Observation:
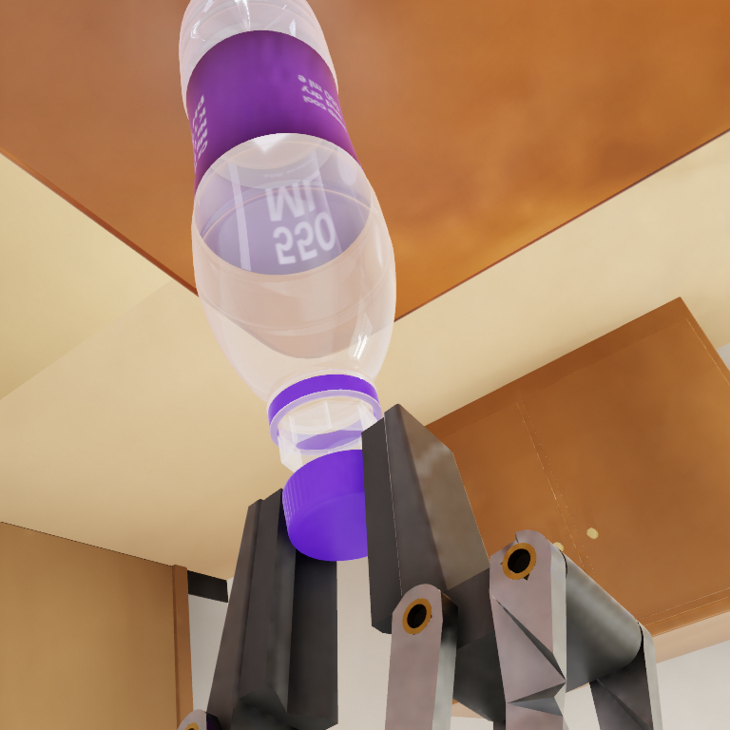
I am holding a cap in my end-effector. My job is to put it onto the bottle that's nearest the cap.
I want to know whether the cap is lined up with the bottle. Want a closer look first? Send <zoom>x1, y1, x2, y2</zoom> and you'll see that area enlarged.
<zoom>250, 350, 470, 570</zoom>
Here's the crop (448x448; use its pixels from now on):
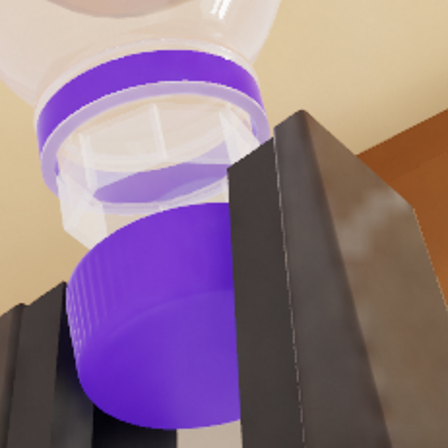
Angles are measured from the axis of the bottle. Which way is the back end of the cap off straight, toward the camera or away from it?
Toward the camera, by 9°.
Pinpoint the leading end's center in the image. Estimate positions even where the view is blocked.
(195, 283)
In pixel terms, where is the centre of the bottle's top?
(168, 210)
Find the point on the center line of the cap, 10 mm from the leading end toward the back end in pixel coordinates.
(208, 350)
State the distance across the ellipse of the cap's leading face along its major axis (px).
259 px
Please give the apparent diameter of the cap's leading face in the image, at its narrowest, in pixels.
149 px
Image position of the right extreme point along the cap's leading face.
(321, 257)
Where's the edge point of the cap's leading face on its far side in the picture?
(208, 352)
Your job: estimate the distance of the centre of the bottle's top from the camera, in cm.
18.0 cm
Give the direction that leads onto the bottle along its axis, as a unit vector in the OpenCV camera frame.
[-0.20, -0.78, 0.59]
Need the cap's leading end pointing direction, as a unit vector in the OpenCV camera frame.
[-0.18, -0.69, 0.70]
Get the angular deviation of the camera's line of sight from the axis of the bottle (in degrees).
61°
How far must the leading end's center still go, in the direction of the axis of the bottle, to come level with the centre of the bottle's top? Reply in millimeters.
11.0 mm
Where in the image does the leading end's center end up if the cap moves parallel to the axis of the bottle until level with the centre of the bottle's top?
(180, 208)
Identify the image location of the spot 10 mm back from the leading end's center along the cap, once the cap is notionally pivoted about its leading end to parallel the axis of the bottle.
(210, 356)
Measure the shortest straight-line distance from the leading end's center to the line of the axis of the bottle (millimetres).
1.5 mm
